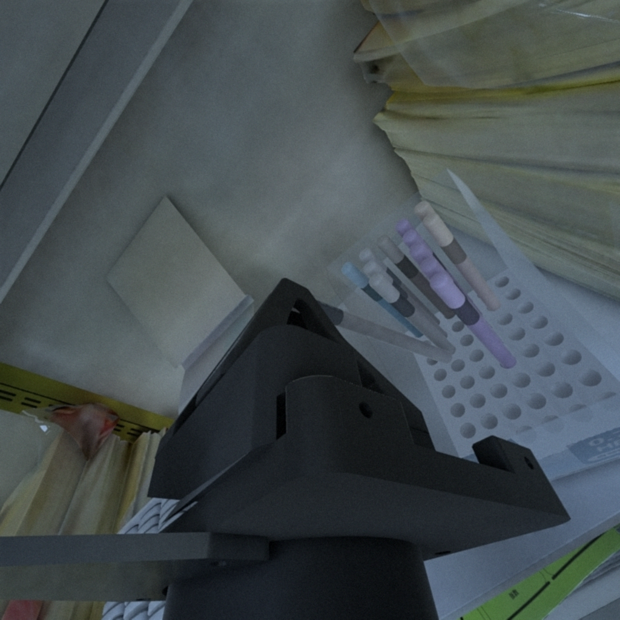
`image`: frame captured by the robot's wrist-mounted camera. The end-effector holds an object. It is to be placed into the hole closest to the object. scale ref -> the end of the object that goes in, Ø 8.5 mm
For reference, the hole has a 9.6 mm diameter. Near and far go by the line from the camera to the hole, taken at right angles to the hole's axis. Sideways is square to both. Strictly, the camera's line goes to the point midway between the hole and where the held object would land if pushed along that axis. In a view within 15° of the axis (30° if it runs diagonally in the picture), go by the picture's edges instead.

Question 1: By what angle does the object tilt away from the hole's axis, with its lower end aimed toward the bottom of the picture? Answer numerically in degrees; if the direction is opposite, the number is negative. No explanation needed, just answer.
-12.7
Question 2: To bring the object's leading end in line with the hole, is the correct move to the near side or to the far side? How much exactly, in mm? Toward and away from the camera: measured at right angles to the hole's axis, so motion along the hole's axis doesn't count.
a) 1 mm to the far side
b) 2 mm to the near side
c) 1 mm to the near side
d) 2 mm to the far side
b
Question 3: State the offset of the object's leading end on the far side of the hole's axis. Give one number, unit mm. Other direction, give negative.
2
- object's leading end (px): (447, 357)
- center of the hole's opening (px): (457, 365)
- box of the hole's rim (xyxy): [450, 358, 464, 371]
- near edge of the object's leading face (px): (451, 361)
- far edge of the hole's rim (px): (452, 360)
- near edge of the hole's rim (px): (462, 369)
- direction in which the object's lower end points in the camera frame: [0.80, 0.29, 0.53]
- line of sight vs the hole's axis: 32.1°
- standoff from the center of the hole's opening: 11 mm
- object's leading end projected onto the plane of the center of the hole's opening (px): (454, 364)
